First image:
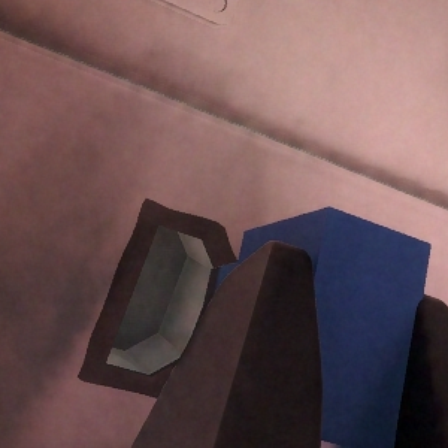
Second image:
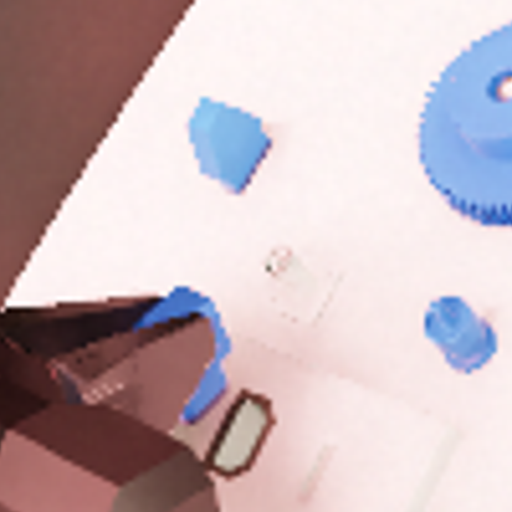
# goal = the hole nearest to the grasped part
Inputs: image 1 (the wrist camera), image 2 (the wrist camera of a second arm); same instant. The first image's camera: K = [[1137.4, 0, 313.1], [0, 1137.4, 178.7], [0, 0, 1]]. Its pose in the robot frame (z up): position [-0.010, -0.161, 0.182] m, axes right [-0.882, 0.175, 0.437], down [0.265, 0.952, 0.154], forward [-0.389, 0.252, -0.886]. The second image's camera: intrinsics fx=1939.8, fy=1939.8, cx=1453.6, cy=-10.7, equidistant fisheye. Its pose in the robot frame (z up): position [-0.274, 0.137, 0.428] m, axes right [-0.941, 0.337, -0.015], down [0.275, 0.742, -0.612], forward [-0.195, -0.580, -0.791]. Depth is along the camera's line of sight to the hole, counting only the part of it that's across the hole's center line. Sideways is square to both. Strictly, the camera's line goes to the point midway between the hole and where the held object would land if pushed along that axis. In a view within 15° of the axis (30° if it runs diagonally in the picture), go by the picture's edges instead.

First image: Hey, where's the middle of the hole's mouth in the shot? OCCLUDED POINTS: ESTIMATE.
[167, 305]
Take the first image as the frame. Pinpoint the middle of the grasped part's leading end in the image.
[226, 349]
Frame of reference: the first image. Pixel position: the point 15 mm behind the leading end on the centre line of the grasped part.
[295, 340]
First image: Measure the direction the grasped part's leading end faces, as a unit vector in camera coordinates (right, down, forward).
[-0.52, 0.19, 0.83]
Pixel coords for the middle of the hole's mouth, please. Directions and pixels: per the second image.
[241, 436]
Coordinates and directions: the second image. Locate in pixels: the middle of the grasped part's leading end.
[203, 401]
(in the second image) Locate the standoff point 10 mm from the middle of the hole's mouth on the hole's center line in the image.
[220, 417]
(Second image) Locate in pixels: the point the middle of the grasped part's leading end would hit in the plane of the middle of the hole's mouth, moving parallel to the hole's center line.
[242, 436]
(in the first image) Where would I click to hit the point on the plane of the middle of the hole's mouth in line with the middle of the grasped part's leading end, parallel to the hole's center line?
[171, 306]
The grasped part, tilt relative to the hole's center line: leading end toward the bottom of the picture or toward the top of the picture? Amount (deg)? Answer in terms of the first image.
19 degrees down
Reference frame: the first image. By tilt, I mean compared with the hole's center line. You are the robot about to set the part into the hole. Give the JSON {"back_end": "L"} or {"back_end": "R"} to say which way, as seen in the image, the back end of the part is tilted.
{"back_end": "R"}
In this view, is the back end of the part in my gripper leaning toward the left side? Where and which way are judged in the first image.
No
